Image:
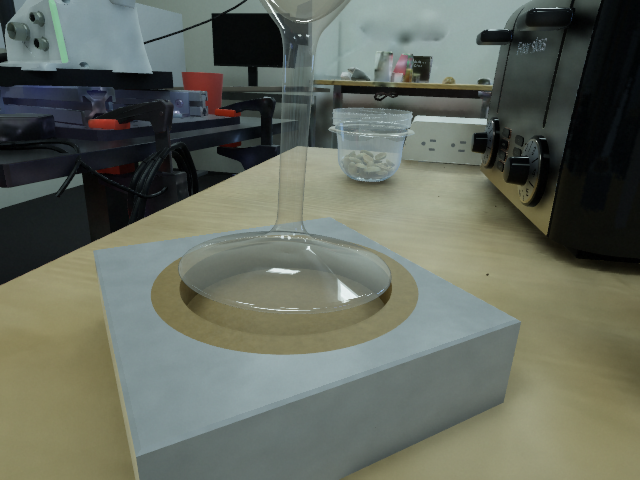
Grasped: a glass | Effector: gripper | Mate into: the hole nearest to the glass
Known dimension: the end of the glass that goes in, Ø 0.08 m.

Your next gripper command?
Tilt the glass's back end 3 deg to the left and 3 deg nearer to the camera, pivoting on its leading end. Then slide it straight in.
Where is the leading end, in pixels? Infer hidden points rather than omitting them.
(287, 267)
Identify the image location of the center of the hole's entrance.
(287, 278)
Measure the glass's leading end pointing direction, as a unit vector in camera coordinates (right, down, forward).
[-0.08, 0.95, 0.30]
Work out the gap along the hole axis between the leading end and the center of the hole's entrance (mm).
5 mm
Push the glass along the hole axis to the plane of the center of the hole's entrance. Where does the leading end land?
(286, 278)
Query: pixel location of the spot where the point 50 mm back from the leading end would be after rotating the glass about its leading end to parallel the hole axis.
(287, 134)
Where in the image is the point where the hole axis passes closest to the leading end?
(287, 267)
